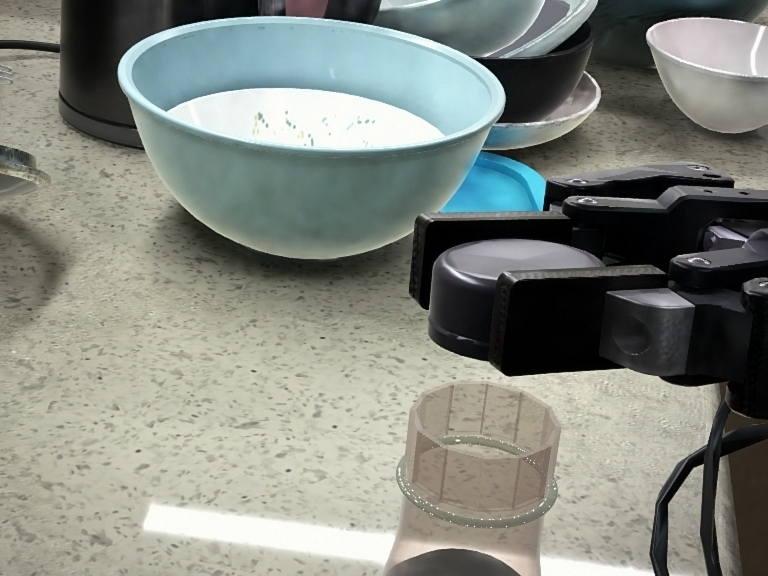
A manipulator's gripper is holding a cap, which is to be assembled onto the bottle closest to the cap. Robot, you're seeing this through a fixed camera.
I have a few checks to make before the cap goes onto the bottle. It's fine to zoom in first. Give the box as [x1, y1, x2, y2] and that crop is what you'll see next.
[300, 220, 650, 570]
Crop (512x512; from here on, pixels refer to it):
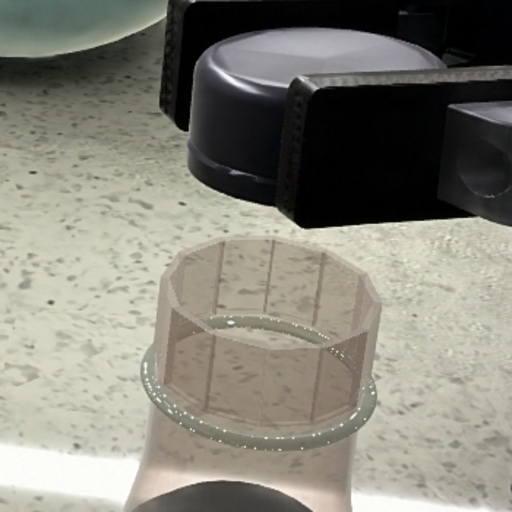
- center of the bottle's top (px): (271, 290)
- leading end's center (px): (318, 167)
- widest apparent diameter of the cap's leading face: 265 px
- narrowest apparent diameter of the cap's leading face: 88 px
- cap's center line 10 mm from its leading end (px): (321, 106)
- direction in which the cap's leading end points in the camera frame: [-0.02, 0.95, 0.31]
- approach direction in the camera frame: [-0.09, 0.89, 0.44]
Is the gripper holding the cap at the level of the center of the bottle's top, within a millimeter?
no
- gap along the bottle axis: 23.9 mm
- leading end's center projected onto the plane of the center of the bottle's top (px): (300, 298)
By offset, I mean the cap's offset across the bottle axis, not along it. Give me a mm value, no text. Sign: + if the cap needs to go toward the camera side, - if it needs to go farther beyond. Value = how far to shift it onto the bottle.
-1.4
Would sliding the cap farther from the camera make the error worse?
No
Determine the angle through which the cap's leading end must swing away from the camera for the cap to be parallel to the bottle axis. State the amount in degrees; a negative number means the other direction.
8
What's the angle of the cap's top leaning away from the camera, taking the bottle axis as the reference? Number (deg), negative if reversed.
8
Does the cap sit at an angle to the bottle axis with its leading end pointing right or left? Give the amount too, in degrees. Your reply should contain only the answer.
5° right
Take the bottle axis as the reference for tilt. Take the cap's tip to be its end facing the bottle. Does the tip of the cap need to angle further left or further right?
Further left
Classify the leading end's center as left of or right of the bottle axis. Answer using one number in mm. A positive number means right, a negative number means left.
4.8
